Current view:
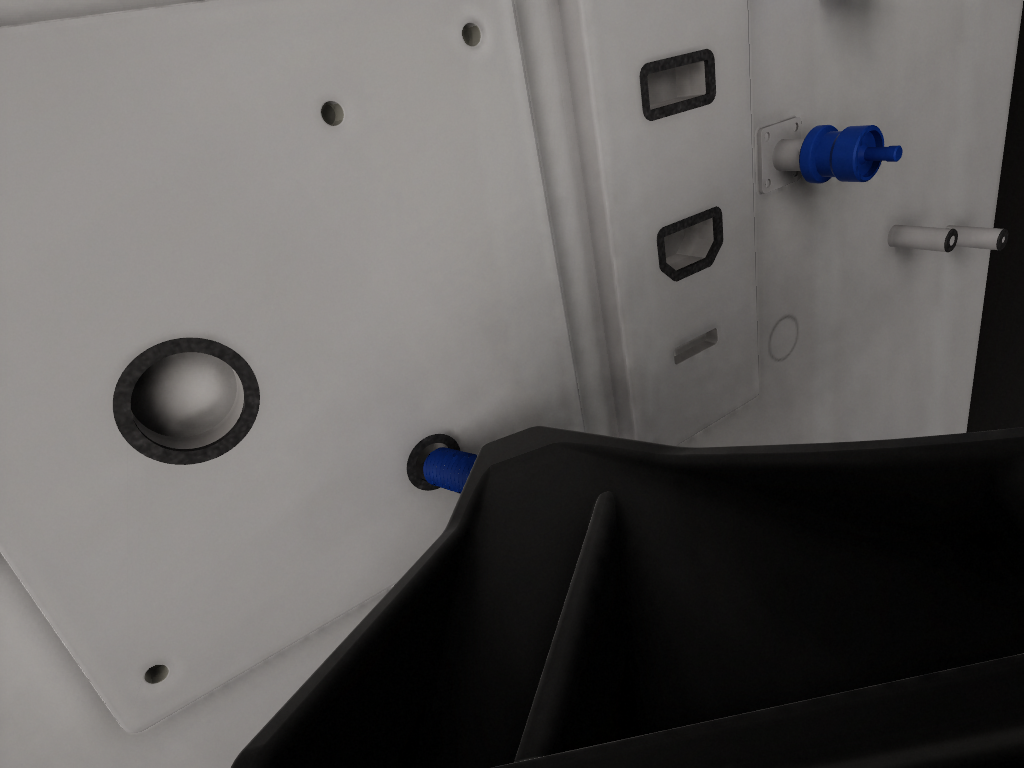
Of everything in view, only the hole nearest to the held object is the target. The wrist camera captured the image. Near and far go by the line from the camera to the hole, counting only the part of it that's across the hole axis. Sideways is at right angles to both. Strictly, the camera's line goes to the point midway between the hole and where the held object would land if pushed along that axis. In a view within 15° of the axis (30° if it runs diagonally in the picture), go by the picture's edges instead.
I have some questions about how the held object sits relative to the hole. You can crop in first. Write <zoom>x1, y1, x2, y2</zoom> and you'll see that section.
<zoom>380, 410, 480, 510</zoom>
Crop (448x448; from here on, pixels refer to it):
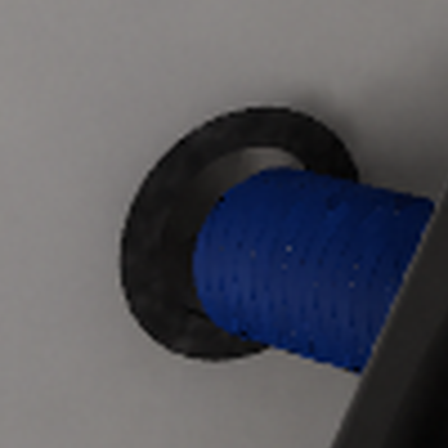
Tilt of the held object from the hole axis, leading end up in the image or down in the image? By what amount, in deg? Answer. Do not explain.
Down, 13.0°
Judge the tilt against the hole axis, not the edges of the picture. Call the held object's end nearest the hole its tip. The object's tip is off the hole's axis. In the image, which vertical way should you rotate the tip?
Up
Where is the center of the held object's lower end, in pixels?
(267, 252)
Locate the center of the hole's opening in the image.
(244, 235)
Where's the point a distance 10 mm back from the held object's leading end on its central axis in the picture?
(392, 286)
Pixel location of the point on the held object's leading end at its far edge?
(325, 297)
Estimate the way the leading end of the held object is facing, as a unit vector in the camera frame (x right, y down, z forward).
[-0.64, -0.05, 0.77]
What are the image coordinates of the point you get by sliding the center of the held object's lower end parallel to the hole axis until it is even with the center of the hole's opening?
(243, 233)
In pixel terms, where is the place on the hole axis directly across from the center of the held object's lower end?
(268, 254)
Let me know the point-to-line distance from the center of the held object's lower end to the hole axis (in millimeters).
0.1 mm
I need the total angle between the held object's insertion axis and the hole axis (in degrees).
13.5°
